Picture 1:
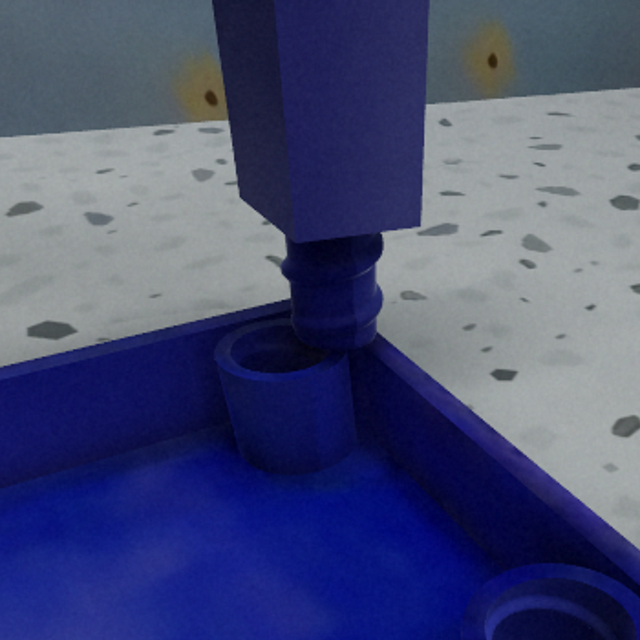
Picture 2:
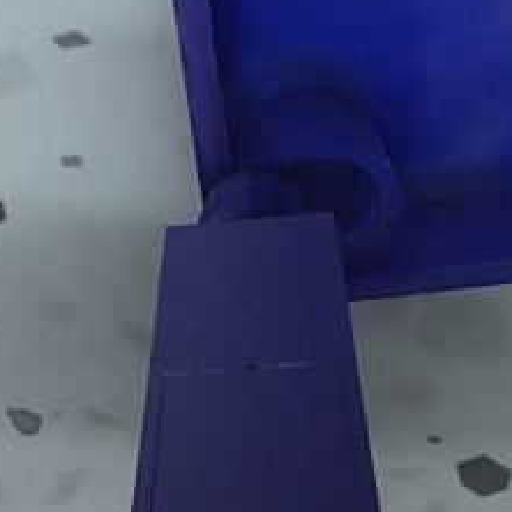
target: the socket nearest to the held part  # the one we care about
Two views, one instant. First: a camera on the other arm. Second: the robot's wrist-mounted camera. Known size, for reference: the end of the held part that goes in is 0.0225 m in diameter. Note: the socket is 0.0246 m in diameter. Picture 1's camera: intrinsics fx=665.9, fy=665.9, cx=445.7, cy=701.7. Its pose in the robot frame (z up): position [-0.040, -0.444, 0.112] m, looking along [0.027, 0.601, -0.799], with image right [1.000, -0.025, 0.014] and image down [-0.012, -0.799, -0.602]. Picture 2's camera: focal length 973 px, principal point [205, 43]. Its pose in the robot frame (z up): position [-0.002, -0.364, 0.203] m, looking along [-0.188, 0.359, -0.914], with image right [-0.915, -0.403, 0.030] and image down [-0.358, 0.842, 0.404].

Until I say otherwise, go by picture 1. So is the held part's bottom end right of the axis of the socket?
yes

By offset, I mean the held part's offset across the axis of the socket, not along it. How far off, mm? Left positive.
-13.9 mm

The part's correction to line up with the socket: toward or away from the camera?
Toward

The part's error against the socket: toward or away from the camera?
Away

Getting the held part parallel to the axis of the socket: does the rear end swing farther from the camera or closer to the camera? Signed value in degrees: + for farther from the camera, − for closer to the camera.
-0.7

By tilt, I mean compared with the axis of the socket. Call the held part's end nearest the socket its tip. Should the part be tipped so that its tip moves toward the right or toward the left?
Its tip should move toward the right.

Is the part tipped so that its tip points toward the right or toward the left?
Its tip points toward the left.

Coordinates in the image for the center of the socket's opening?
[281, 348]

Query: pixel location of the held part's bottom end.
[335, 332]

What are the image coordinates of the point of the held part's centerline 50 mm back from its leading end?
[320, 61]

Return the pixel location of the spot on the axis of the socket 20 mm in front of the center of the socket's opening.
[265, 257]

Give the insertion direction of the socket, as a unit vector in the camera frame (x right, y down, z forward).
[-0.01, 0.60, 0.80]

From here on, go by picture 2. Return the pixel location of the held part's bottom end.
[256, 210]

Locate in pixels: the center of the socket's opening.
[322, 208]

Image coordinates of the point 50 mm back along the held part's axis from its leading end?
[261, 384]

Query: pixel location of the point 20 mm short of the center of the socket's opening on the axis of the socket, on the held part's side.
[337, 267]

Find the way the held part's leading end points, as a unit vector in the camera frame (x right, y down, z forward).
[0.03, -0.40, 0.92]

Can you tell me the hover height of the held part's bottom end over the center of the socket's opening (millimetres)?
1.6 mm

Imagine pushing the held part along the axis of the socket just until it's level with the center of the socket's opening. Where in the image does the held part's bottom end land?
[255, 205]

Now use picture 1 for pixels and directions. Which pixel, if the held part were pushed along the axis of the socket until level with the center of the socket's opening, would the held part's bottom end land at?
[336, 339]
